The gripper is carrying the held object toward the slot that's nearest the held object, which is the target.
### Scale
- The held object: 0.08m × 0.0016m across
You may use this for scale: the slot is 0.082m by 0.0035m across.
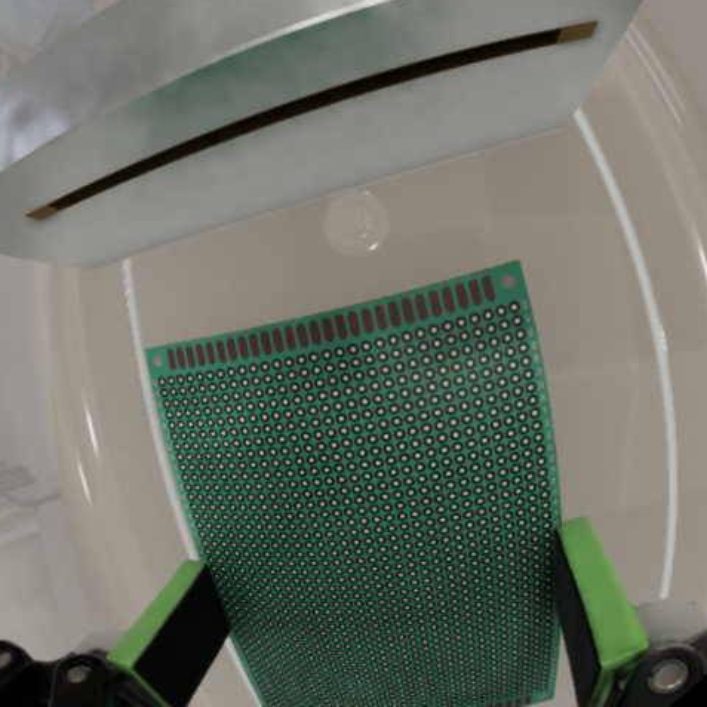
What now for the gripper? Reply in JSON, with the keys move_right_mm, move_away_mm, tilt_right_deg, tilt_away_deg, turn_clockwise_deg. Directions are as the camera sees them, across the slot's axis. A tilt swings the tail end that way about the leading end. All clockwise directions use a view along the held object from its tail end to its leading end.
{"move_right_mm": 0.3, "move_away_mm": -31.9, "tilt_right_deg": 0, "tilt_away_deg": -2, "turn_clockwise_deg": 1}

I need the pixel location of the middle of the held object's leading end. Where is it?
(312, 314)

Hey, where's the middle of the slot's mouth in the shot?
(271, 116)

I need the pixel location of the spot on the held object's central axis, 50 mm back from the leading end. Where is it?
(364, 544)

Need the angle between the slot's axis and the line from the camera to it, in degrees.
59°

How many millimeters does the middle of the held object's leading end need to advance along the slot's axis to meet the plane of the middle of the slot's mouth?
24.3 mm

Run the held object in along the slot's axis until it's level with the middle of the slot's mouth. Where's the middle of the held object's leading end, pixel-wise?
(286, 196)
